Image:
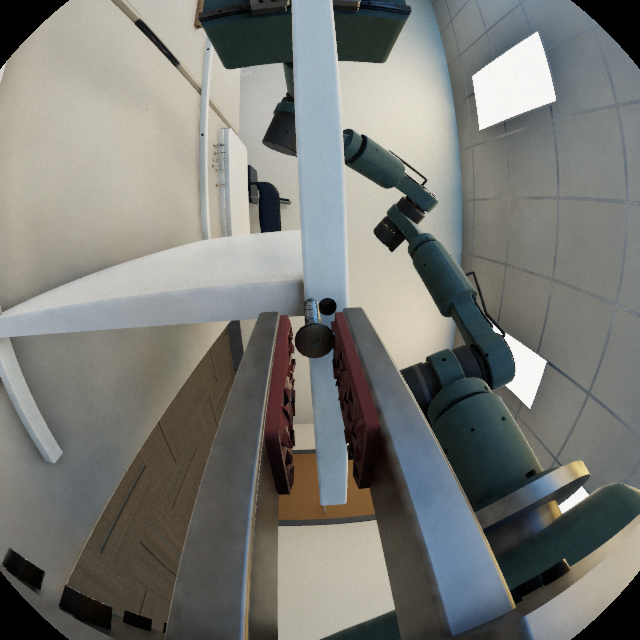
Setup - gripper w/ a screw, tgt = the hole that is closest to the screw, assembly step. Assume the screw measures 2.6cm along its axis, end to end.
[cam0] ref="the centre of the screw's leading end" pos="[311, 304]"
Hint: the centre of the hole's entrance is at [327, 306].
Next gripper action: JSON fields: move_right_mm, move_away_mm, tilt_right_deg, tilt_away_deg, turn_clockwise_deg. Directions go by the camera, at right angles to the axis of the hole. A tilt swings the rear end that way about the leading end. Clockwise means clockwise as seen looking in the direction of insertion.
{"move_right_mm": 5.4, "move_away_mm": 2.2, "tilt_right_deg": -1, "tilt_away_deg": -5, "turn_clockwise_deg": 0}
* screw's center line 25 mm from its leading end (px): [314, 340]
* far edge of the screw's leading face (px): [312, 310]
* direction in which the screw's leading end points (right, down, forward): [-0.06, -0.42, 0.90]
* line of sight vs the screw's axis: 22°
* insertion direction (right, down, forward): [-0.04, -0.35, 0.94]
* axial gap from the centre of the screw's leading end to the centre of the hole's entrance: 1.6 mm
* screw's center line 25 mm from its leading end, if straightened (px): [312, 333]
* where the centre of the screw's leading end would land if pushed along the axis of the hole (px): [311, 302]
